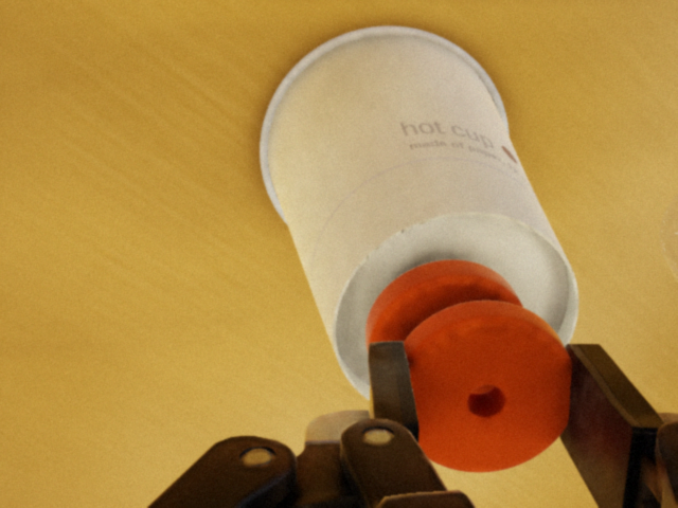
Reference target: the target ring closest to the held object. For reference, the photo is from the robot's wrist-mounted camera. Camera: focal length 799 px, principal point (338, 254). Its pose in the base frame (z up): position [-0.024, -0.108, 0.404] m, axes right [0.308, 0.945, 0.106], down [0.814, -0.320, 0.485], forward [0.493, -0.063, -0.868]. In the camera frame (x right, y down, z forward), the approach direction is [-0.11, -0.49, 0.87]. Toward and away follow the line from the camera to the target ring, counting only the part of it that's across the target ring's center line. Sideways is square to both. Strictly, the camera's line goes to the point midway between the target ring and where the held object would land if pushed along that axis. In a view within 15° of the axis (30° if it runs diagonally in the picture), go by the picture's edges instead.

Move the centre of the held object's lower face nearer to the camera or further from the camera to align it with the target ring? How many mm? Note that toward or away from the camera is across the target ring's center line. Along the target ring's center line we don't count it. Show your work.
Leading end at (478, 375), target ring at (451, 349)
Gap along the axis ≈ 11.9 mm
Pushed straight on, it lands at (464, 342)
Its miss has a component of 1.8 px nearer to the camera
Scale that way ≈ 3.49 px/mm
Offset = 1.8 / 3.49 = 0.5 mm
=> 0.5 mm further
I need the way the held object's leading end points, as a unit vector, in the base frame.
[0.12, 0.06, -0.99]
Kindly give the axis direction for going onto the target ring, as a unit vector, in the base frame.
[0.00, 0.00, -1.00]
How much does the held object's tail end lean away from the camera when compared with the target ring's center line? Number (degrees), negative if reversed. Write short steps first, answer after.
If it were straight, the held object would be seen about 41° from end-on
It's seen about 34° from end-on
Its tail end leans 41 - 34 = 7° nearer to the camera, so its leading end points further from the camera
=> -7
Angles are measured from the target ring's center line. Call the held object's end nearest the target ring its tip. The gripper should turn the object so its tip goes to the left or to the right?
So the tip goes to the left.
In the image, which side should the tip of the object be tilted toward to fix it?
Left
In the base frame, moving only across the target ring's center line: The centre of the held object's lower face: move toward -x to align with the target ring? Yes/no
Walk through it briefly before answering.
Move to the right ≈ -3.3 mm, along [-0.06, 1.00, 0.00]
Move further from the camera ≈ 0.5 mm, along [1.00, 0.06, 0.00]
x: -3.3 × -0.06 + 0.5 × 1.0 = 0.7 mm
=> no
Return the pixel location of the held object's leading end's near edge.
(450, 303)
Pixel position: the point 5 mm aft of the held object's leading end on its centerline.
(482, 388)
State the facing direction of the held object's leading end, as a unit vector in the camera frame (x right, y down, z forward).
[-0.01, -0.40, 0.92]
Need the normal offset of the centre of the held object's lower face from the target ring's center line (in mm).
3.3
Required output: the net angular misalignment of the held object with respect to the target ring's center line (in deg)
8
